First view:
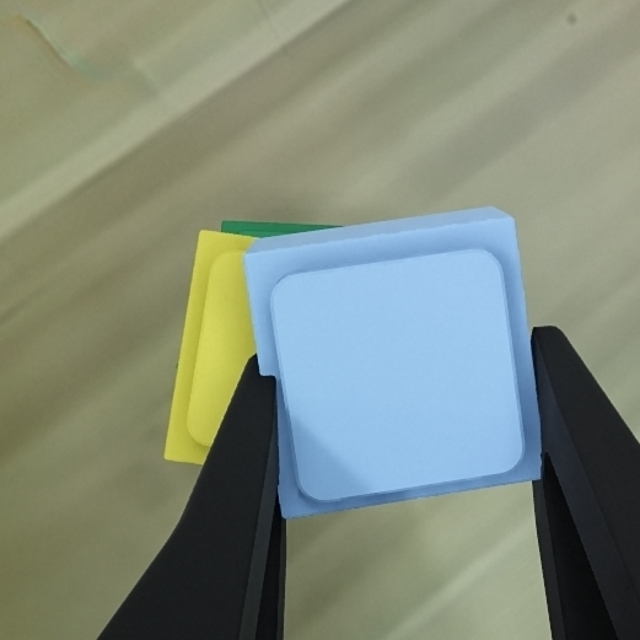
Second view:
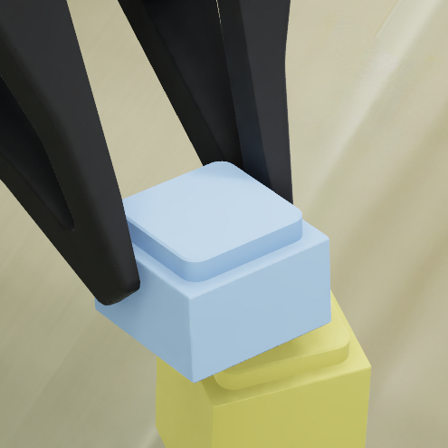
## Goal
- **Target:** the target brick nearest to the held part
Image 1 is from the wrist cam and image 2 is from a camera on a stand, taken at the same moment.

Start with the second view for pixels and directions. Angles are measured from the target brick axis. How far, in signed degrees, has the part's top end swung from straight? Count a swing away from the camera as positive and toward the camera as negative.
+12°
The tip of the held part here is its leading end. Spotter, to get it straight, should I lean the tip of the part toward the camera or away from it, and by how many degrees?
Away from the camera, 12°
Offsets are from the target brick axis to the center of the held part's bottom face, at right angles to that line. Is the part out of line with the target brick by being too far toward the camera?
Yes
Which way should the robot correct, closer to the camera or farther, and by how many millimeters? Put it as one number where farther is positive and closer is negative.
+8 mm
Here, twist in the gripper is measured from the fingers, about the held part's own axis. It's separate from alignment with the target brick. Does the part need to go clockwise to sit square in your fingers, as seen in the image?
Yes
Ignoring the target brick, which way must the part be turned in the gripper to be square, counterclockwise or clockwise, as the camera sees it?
It must be turned clockwise in the gripper.
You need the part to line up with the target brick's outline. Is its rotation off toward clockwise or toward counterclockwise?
It's off toward counterclockwise.
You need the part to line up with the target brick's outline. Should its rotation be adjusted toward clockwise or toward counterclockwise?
It should be adjusted toward clockwise.
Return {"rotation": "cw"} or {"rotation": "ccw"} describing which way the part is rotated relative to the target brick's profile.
{"rotation": "ccw"}
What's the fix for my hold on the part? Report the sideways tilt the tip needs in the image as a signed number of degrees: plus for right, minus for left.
-4°
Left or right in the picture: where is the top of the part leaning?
Left
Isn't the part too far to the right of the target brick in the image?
No
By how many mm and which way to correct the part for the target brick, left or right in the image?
10 mm right
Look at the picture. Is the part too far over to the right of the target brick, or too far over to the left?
left
